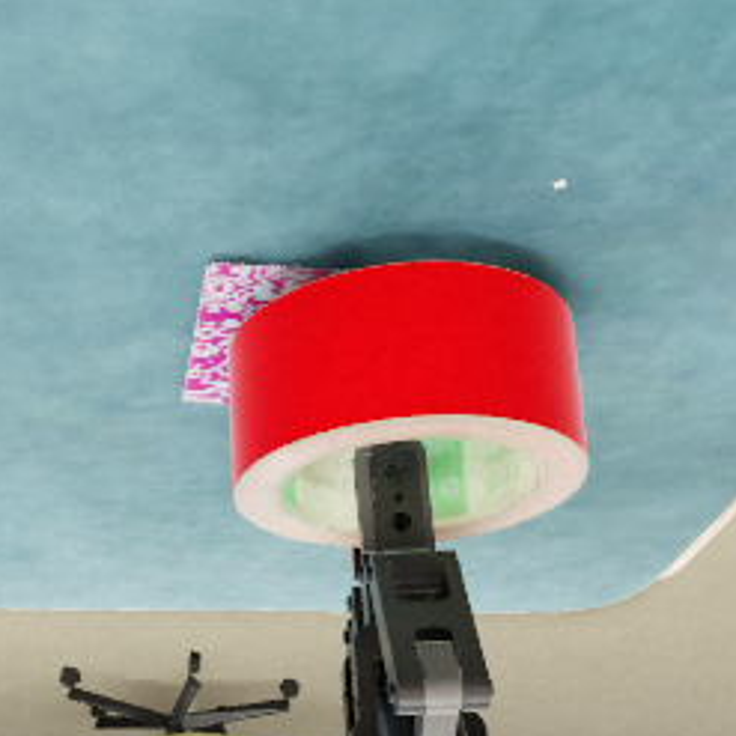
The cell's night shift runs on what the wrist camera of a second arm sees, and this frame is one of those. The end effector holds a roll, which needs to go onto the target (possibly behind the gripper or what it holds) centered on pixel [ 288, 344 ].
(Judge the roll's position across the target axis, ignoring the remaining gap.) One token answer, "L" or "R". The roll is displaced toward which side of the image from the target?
R

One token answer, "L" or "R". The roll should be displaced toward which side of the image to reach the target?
L

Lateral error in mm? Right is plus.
32.4 mm

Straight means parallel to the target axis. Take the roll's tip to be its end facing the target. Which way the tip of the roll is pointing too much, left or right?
It points too much to the left.

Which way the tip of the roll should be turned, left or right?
It should be turned to the right.

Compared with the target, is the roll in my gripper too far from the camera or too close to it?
It's too close to the camera.

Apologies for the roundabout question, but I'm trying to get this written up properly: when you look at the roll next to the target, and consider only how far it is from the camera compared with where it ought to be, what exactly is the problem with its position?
It's too close to the camera

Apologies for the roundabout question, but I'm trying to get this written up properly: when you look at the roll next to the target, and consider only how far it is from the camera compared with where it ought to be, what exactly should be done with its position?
Move it farther from the camera
